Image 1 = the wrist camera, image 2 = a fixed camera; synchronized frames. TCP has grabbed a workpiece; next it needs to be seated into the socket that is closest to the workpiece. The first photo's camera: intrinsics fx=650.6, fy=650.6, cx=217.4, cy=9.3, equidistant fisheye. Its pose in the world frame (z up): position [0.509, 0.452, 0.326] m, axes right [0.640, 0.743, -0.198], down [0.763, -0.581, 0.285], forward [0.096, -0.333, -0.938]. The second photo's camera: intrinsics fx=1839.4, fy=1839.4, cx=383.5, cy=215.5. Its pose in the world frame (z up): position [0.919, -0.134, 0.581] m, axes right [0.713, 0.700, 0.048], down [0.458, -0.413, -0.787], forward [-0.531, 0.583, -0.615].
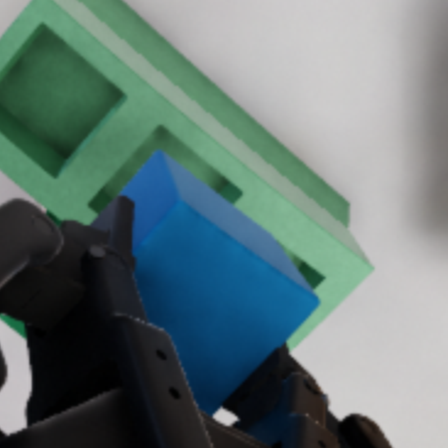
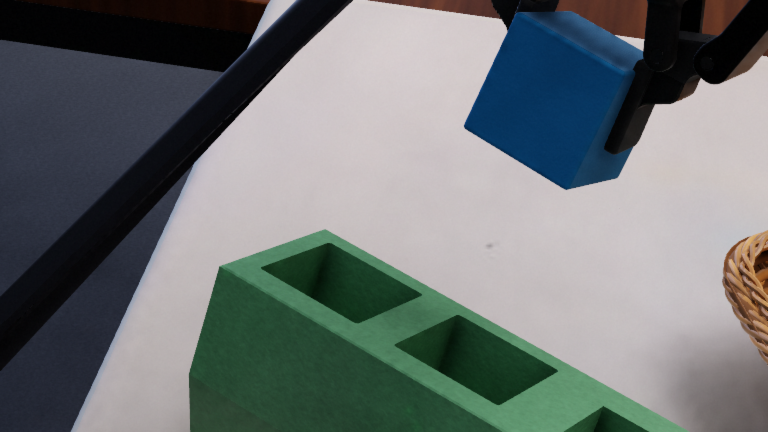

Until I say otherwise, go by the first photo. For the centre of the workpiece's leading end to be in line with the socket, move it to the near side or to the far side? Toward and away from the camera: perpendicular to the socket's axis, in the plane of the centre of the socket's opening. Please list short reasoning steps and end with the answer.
The first photo: leading end at (166, 251), socket at (165, 199)
The second photo: leading end at (540, 154), socket at (477, 358)
Let g be the gap along the axis, d the offset away from the first photo's camera, and s the offset to the right in the first photo
s ≈ 1.1 mm
In the first photo it looks 16.5 mm out along the axis: 0.36 g + 0.93 d = 16.5
In the second photo it looks 81.9 mm out along the axis: 0.9 g - 0.42 d + 0.13 s = 81.9
Solving: g = 84.0 mm, d = -14.8 mm
Final answer: Far side
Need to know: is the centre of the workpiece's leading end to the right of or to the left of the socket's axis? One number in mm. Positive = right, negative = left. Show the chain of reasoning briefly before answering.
Leading end at (166, 251), socket at (165, 199)
Gap along the axis ≈ 84.1 mm
Pushed straight in, it lands at (168, 169)
Its miss has a component of 2.5 px right
Scale that way ≈ 2.26 px/mm
Offset = 2.5 / 2.26 = 1.1 mm
Final answer: +1.1
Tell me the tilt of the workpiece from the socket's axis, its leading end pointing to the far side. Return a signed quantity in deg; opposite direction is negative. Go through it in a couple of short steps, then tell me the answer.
Leading end at (166, 251)
30 mm back along its center line: (179, 293)
If it were straight, that would be at (165, 296)
The difference has a component of 2.8 px to the near side
At about 3.08 px/mm, that's 2.8 / 3.08 = 0.9 mm
Its rear end leans asin(0.9 / 30) = 2° that way, so its leading end points to the far side
Final answer: +2
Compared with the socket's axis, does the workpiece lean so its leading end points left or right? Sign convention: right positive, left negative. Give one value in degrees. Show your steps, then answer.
Leading end at (166, 251)
30 mm back along its center line: (179, 293)
If it were straight, that would be at (165, 296)
The difference has a component of 13.6 px right
At about 3.65 px/mm, that's 13.6 / 3.65 = 3.7 mm
Its rear end leans asin(3.7 / 30) = 7° that way, so its leading end points left
Final answer: -7
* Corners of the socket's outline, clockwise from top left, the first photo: (160, 123), (244, 192), (170, 270), (86, 205)
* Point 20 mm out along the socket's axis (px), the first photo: (164, 216)
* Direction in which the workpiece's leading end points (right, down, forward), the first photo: [-0.19, -0.05, 0.98]
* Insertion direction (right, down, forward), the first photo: [-0.06, -0.07, 1.00]
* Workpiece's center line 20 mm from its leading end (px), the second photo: (563, 108)
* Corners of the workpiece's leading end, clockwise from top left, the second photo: (461, 127), (517, 119), (618, 179), (566, 191)
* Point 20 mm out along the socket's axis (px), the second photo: (492, 314)
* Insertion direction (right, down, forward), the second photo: [-0.28, 0.88, 0.38]
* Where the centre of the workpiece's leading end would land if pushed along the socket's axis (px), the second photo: (475, 341)
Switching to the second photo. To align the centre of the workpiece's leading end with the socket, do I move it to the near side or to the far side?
Near side
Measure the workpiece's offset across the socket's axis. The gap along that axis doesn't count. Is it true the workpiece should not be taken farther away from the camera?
Yes
